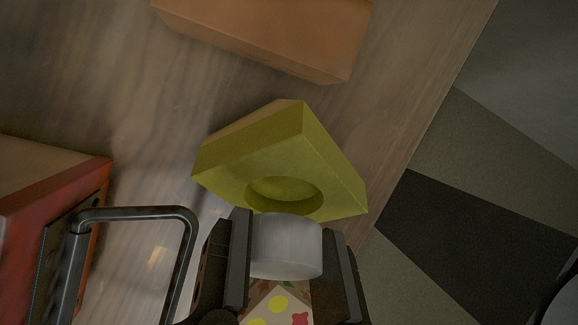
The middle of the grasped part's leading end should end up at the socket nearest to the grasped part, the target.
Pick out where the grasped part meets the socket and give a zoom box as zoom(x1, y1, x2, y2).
zoom(200, 110, 390, 300)
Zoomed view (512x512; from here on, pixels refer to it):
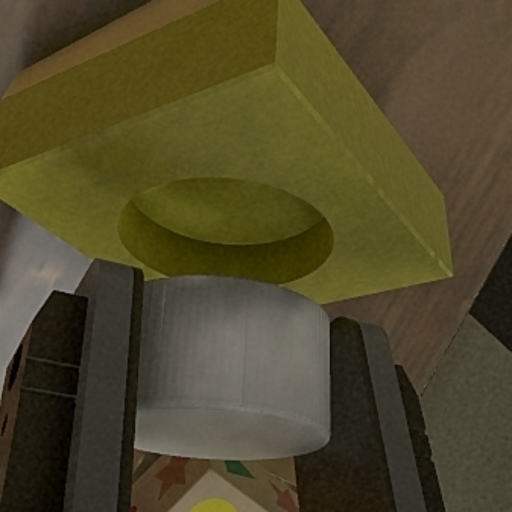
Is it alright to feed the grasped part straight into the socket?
Not yet. Swing the grasped part's tail end 4° closer to the camera, pivoting on its leading end. Shift the grasped part 13.1 mm farther from the camera. Then push it straight in.
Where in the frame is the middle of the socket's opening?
[225, 239]
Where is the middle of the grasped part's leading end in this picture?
[217, 319]
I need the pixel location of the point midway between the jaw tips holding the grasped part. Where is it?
[222, 353]
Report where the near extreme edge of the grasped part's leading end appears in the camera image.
[221, 275]
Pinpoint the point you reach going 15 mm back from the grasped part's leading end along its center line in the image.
[210, 413]
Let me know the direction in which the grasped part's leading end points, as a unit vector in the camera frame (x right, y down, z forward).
[0.05, -0.84, 0.55]
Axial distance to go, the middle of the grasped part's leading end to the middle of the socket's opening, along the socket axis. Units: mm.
22.6 mm
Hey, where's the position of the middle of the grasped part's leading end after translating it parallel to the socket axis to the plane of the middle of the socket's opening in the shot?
[227, 203]
